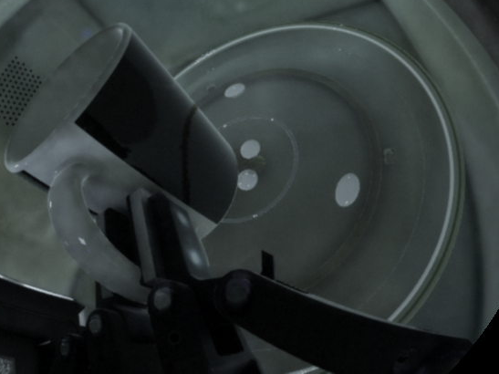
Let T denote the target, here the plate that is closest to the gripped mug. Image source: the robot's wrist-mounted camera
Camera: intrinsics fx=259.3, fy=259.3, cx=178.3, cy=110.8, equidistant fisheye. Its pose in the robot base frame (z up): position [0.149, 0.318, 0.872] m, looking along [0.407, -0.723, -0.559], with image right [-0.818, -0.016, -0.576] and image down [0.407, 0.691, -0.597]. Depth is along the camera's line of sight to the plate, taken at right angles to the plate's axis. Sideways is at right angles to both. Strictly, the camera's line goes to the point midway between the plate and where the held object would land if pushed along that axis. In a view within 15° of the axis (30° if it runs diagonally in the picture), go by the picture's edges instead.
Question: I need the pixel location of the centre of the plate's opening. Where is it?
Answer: (231, 157)
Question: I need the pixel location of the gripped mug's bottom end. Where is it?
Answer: (179, 187)
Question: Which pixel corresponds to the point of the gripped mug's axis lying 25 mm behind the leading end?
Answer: (155, 168)
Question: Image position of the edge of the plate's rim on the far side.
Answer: (152, 102)
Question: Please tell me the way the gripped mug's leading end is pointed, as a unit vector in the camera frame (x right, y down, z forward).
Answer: [0.56, 0.60, 0.57]
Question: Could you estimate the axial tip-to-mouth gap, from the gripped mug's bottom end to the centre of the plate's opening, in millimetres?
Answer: 8
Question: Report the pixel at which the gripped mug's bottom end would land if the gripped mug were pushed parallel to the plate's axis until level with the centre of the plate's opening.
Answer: (187, 192)
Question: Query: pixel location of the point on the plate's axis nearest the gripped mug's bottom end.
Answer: (225, 151)
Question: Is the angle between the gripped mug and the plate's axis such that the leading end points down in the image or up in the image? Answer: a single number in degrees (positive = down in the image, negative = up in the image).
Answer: 1
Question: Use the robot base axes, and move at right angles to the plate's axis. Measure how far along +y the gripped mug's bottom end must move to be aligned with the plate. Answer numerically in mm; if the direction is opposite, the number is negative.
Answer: -14
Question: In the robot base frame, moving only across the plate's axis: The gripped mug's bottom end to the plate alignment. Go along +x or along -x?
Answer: -x
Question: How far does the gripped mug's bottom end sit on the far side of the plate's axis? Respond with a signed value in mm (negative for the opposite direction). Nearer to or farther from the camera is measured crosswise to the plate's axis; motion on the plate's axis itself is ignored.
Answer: 9
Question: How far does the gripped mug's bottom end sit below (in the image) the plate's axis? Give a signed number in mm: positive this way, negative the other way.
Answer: 35
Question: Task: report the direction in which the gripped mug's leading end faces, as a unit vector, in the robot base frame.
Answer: [0.02, 0.00, -1.00]
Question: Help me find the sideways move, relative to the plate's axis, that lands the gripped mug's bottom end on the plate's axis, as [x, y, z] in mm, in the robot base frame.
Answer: [-33.5, -14.0, 0.0]
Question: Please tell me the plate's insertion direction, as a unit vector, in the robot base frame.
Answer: [0.00, 0.00, -1.00]
